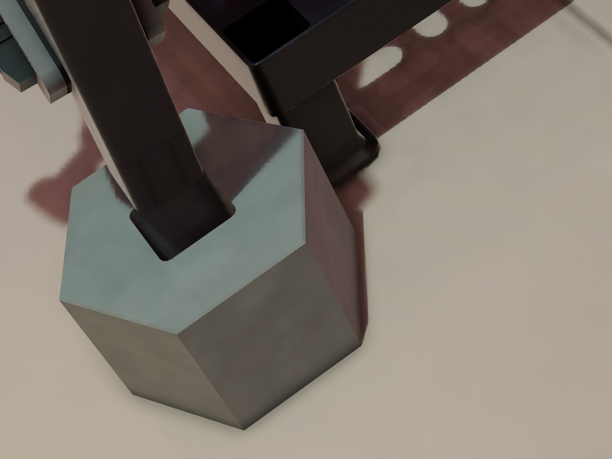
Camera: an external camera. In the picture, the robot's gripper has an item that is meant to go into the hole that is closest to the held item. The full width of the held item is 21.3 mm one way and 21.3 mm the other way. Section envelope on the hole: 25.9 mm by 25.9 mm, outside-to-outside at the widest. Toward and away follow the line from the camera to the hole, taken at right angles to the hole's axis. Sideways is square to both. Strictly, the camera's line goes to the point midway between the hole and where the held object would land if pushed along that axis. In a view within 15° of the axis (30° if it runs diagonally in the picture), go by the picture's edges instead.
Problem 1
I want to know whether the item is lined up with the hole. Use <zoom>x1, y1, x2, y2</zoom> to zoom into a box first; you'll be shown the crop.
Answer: <zoom>0, 0, 380, 380</zoom>
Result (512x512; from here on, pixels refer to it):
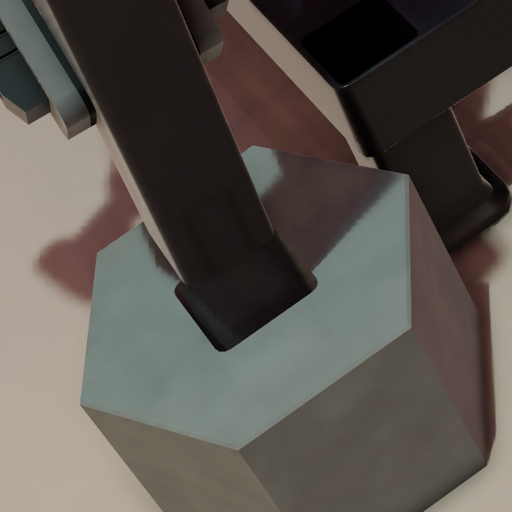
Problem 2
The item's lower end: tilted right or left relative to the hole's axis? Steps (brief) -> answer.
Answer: Lower end at [211, 232]
50 mm back along its center line: [133, 62]
If it were straight, that would be at [105, 65]
The difference has a component of 24.7 px right
At about 5.31 px/mm, that's 24.7 / 5.31 = 4.7 mm
Its top leans asin(4.7 / 50) = 5° that way, so its lower end points left
Answer: left
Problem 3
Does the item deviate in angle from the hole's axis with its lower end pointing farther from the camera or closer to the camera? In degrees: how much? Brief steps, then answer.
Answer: If it were straight, the item would be seen about 48° from end-on
It's seen about 45° from end-on
Its top leans 48 - 45 = 3° closer to the camera, so its lower end points farther from the camera
Answer: farther, 3 degrees
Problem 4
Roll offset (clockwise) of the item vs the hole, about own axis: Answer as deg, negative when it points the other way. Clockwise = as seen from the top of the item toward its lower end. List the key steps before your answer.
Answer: Across its lower end, its midline runs from [166, 258] to [255, 206]
Matched to the hole, that would run from [166, 259] to [254, 206]
So it's rolled about 1° clockwise
Answer: 1
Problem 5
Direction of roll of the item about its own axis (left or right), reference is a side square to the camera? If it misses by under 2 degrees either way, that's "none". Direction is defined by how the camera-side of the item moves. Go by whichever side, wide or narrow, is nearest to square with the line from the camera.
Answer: right
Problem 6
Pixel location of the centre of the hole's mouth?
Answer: [245, 286]
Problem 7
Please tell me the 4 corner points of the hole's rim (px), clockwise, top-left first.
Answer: [170, 288], [268, 220], [322, 284], [220, 356]
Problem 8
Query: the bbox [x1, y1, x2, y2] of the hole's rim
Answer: [170, 220, 322, 356]
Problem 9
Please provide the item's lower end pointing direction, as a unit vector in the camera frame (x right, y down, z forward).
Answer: [0.22, 0.61, 0.76]
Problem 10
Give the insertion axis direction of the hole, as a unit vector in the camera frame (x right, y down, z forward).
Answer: [0.33, 0.61, 0.72]
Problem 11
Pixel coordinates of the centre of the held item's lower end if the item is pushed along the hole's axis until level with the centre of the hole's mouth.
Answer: [245, 286]
